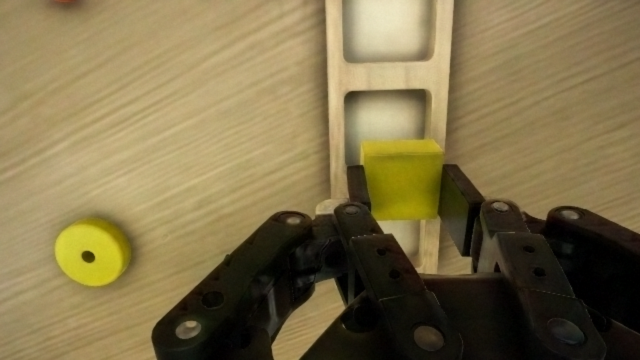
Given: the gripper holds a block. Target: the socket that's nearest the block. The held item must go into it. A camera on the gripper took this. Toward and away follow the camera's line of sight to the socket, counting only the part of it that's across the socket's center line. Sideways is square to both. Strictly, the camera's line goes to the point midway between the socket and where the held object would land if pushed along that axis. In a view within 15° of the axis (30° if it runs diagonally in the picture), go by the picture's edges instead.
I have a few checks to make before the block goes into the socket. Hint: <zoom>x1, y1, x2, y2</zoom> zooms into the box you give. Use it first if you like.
<zoom>290, 50, 530, 290</zoom>
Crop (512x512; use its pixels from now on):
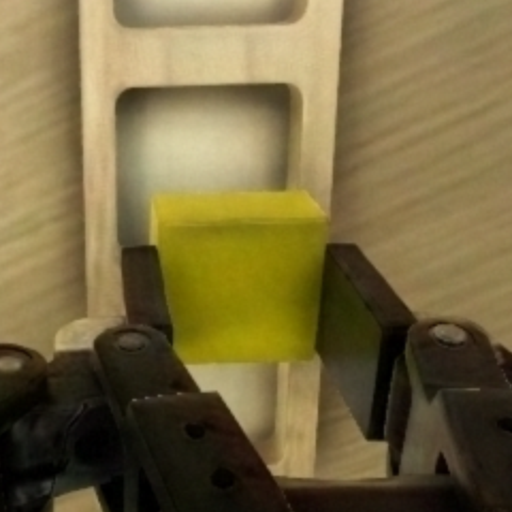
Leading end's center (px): [224, 261]
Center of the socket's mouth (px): [207, 177]
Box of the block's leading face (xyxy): [148, 189, 307, 329]
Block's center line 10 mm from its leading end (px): [233, 280]
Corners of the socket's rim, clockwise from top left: [114, 87], [304, 82], [294, 262], [116, 266]
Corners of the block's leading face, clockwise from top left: [150, 192], [307, 189], [294, 325], [148, 329]
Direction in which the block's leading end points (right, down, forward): [0.00, -0.40, 0.91]
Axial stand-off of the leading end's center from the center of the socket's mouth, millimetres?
Hard to tell from nearly end-on: about 0 to 18 mm. A side view would settle it.
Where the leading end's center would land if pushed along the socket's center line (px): [217, 247]
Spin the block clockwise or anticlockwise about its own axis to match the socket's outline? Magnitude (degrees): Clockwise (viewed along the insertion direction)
0°
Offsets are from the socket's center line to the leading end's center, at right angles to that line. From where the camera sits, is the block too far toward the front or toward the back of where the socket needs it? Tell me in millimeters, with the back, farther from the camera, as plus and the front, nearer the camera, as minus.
+15.0 mm
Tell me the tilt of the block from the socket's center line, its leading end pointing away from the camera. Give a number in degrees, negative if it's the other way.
-6
